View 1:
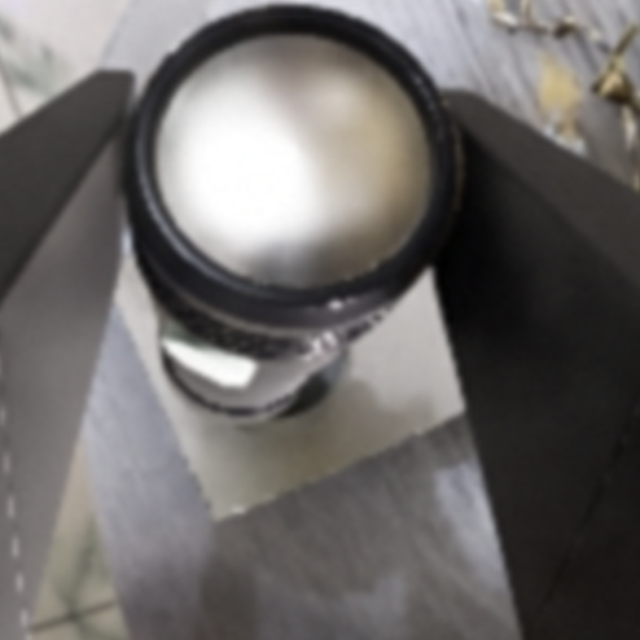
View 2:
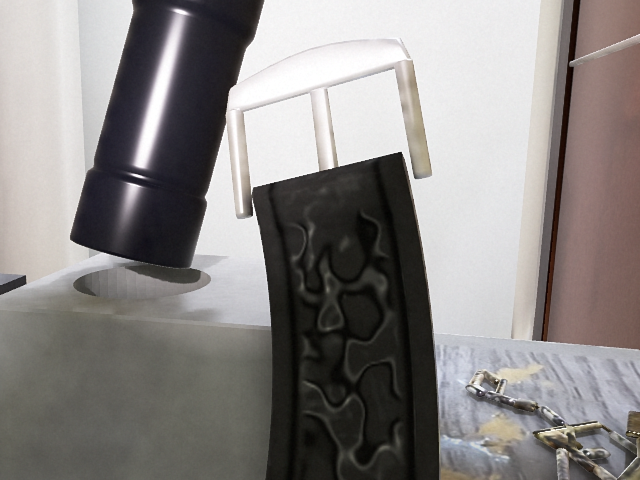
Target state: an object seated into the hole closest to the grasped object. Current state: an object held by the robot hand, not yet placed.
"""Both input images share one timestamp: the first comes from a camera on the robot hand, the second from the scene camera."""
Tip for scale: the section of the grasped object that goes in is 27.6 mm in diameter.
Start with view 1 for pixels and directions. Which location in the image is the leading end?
(236, 350)
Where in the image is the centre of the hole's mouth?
(272, 359)
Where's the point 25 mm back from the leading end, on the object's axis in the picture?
(244, 324)
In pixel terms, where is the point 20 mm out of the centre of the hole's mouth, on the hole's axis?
(270, 373)
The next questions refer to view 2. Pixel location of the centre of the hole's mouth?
(144, 280)
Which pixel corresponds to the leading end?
(131, 254)
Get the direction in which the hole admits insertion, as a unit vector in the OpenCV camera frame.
[-0.03, 0.98, 0.19]
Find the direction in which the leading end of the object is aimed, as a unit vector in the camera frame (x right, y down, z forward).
[-0.26, 0.97, 0.00]
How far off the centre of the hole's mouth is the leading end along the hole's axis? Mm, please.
4.7 mm
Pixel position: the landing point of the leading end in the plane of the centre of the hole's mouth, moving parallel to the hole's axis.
(131, 274)
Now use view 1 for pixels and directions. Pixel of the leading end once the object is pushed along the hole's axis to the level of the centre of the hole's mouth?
(237, 348)
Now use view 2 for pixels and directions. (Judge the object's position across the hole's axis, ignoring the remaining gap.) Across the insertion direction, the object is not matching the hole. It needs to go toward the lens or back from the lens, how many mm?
Toward the lens, 6.3 mm.
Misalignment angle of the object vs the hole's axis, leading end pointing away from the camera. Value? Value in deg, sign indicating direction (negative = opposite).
-7
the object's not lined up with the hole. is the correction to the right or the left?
to the right
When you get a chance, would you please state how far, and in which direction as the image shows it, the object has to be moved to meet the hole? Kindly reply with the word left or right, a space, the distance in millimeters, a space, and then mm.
right 2.6 mm
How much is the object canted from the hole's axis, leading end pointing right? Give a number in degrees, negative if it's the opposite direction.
-16
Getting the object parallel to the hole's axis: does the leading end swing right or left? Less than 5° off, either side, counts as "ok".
Right
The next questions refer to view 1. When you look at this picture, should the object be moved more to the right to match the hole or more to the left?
right
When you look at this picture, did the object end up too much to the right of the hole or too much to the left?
left
